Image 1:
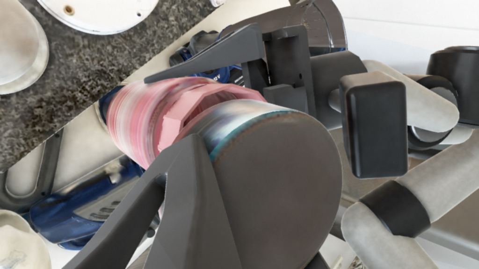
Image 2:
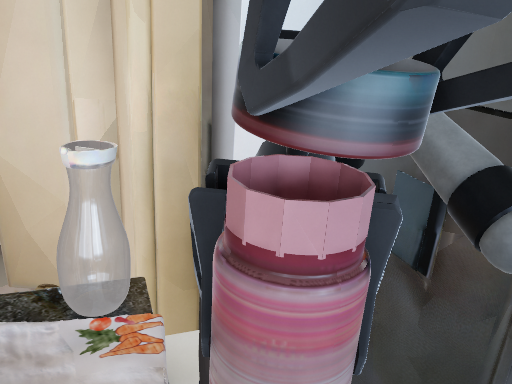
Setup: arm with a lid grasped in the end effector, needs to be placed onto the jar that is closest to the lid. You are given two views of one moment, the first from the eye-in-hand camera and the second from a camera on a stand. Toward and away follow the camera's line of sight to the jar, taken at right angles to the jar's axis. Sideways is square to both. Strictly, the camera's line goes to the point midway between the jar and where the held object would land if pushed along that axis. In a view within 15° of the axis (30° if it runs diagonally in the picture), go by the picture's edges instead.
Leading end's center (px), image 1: [237, 181]
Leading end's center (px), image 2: [323, 127]
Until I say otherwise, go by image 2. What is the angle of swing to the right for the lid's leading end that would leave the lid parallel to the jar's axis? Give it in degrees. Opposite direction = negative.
4
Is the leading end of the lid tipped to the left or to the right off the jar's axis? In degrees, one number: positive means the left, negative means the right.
4
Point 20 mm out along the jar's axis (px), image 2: [305, 124]
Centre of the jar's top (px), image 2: [299, 173]
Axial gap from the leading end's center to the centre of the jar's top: 22.1 mm
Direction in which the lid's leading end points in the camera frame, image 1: [-0.50, -0.22, 0.84]
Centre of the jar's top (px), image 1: [234, 146]
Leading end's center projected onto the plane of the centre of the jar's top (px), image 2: [315, 187]
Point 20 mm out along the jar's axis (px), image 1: [259, 154]
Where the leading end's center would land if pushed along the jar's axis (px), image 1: [210, 168]
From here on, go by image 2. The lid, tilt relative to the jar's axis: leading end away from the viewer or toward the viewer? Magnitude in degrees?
4 degrees away
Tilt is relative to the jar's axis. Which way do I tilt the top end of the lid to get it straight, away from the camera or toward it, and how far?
Away from the camera, 4 degrees
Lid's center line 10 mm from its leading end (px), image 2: [328, 99]
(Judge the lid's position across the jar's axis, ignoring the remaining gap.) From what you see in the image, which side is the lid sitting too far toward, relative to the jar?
The right
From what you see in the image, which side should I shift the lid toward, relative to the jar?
The left
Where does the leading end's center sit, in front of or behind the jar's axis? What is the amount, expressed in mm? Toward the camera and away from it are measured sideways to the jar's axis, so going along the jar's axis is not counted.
13.9 mm in front
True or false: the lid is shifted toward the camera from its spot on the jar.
True
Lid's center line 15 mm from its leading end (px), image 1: [258, 195]
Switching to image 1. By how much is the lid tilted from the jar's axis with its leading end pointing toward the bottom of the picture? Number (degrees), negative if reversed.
-5
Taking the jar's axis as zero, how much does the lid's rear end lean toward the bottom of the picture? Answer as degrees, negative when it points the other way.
5
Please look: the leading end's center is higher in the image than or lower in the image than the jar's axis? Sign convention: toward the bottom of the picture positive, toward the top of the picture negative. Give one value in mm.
13.3
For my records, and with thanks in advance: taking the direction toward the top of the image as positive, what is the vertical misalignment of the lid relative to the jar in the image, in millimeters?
-13.3 mm
